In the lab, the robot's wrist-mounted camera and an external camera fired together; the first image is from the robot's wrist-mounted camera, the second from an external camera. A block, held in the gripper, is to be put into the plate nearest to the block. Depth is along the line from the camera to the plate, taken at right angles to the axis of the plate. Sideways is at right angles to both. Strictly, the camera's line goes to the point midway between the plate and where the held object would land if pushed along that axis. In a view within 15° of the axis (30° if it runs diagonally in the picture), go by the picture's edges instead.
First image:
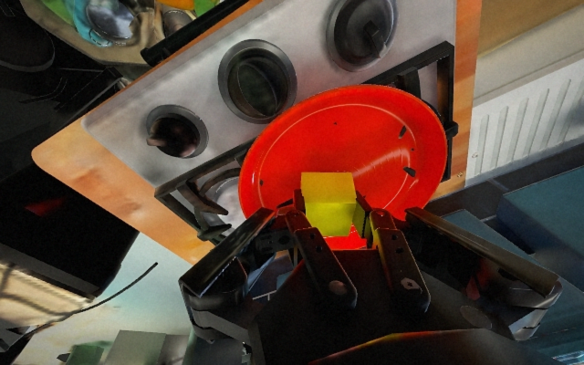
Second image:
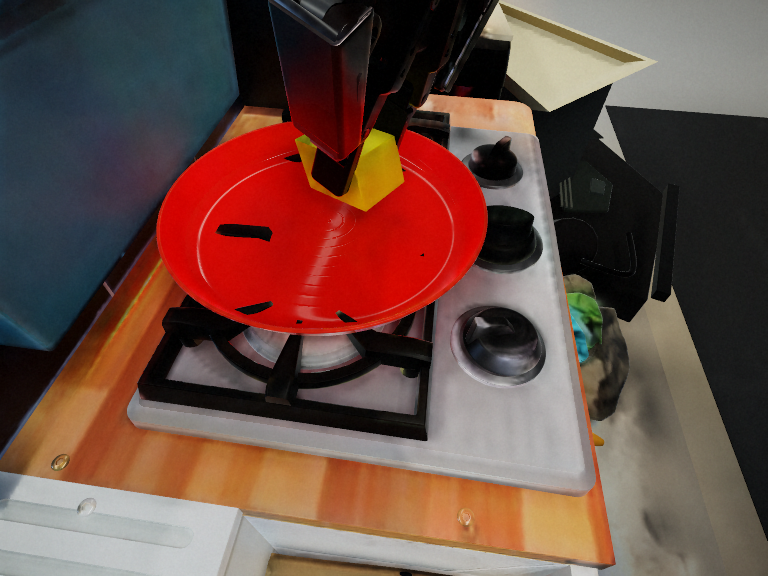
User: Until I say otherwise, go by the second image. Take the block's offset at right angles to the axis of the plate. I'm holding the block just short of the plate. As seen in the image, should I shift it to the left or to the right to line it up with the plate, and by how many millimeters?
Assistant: To the left, 19 mm
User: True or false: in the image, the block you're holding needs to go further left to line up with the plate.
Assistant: True
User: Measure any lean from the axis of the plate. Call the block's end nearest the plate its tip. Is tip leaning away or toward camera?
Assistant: toward
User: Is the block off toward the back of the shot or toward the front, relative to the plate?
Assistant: Toward the back
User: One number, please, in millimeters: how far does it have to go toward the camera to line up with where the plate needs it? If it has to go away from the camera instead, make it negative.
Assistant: +9 mm
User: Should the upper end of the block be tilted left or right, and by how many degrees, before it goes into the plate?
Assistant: Left, 2.9 degrees
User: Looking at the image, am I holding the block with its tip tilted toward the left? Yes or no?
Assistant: Yes
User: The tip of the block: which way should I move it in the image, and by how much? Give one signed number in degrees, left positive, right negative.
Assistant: -2.9°
